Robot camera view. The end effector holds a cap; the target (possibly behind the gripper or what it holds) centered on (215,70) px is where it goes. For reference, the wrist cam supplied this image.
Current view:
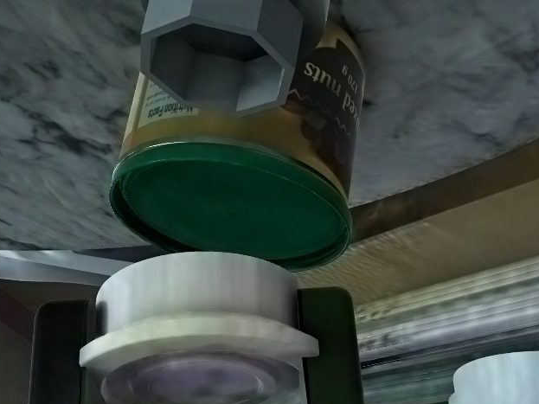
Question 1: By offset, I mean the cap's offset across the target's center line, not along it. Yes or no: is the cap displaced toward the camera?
No
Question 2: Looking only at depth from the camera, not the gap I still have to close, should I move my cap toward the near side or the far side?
Toward the near side.
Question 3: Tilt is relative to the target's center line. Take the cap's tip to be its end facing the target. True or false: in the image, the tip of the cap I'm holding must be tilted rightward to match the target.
True
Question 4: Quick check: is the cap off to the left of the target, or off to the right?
It's off to the right.
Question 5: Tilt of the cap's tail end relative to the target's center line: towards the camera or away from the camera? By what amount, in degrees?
Towards, 8°
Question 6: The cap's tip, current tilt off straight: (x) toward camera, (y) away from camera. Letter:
y
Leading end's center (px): (203, 303)
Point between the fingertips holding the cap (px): (204, 318)
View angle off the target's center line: 56°
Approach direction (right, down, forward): [0.15, -0.93, 0.33]
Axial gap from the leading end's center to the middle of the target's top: 35.1 mm
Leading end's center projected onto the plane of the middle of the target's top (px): (245, 84)
